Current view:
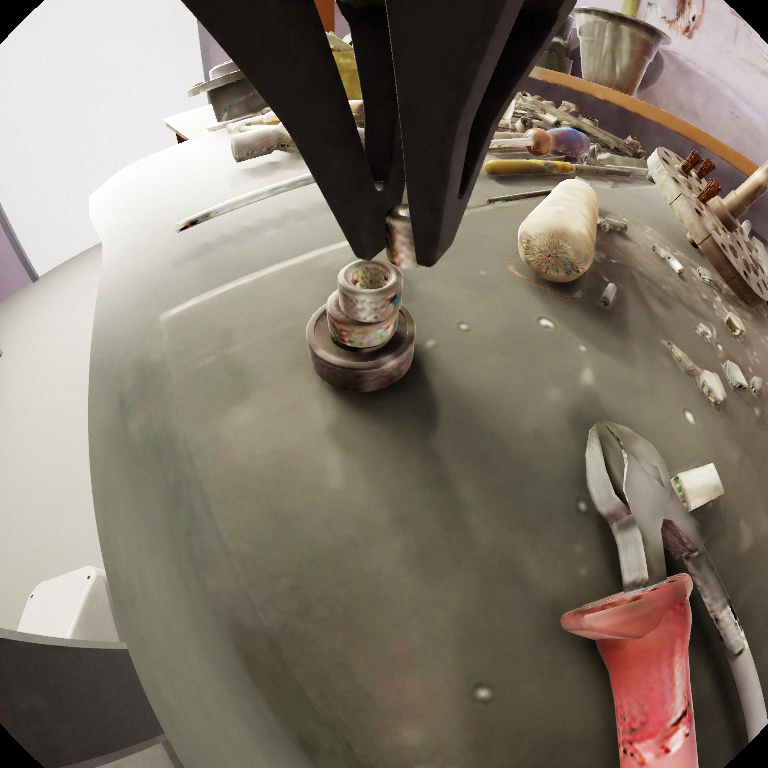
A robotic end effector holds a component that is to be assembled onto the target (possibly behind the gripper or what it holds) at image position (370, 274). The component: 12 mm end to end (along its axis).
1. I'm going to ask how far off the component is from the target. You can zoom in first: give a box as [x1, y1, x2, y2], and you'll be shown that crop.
[310, 140, 540, 370]
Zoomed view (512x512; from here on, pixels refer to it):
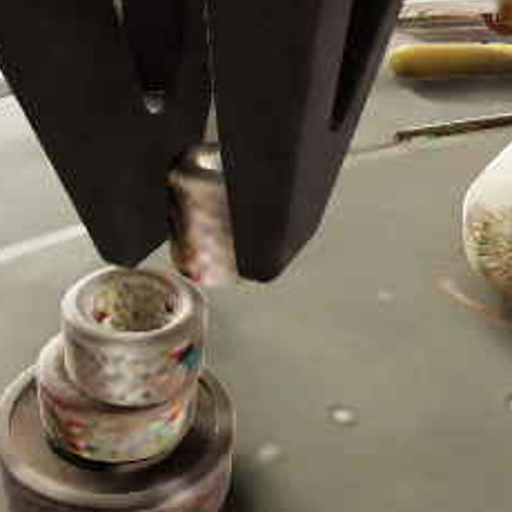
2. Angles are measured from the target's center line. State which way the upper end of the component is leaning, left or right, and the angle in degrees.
Left, 4 degrees
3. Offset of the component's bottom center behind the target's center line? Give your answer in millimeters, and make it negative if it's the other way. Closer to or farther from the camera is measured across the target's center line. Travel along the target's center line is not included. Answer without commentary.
+2.5
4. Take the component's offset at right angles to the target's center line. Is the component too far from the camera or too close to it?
Too far from the camera, by 2.5 mm.
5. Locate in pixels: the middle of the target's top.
[133, 300]
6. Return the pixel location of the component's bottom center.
[221, 262]
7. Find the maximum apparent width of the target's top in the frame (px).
147
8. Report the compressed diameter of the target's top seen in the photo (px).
86
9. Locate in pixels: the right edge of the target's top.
[208, 302]
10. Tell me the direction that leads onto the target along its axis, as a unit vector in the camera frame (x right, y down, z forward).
[-0.02, 0.60, 0.80]
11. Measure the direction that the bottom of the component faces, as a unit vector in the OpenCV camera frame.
[0.04, 0.63, 0.78]
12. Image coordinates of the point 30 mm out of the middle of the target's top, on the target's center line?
[132, 29]
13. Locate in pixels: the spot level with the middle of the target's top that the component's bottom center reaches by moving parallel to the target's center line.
[219, 290]
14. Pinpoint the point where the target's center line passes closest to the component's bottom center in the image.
[133, 271]
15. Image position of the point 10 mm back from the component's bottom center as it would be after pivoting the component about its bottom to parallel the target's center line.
[228, 180]
